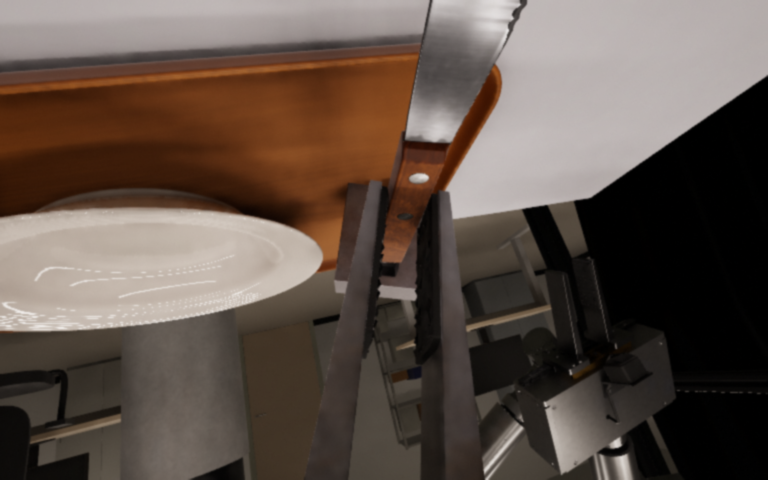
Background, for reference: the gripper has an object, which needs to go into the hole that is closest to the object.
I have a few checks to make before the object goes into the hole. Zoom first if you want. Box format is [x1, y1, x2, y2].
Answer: [310, 200, 430, 320]
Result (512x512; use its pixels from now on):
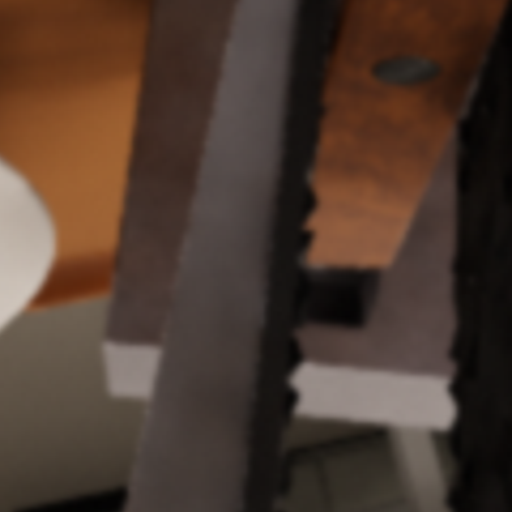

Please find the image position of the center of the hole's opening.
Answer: (314, 280)

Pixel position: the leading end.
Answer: (336, 231)

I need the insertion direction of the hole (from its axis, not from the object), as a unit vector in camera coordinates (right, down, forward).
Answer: [-0.10, 0.36, 0.93]

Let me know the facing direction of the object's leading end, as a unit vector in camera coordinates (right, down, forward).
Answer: [-0.09, 0.34, 0.94]

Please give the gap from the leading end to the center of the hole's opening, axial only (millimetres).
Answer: 28.5 mm

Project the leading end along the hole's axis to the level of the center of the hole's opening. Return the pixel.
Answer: (313, 296)

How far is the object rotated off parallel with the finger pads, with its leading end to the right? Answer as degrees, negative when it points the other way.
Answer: 1

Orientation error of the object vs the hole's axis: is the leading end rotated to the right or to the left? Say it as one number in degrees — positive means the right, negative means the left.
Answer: 0

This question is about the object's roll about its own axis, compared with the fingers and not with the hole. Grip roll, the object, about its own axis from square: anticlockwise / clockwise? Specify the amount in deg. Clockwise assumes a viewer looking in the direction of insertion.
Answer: anticlockwise, 6 degrees

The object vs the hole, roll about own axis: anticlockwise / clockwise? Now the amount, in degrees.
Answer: anticlockwise, 5 degrees

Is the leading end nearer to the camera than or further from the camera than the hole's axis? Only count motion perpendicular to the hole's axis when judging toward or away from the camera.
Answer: nearer

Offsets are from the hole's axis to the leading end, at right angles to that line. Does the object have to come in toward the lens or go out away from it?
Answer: out

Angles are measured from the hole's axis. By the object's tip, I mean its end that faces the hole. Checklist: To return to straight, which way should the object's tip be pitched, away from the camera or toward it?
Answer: The tip should be pitched 2° toward the camera.

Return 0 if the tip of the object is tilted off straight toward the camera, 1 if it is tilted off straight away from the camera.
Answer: 1
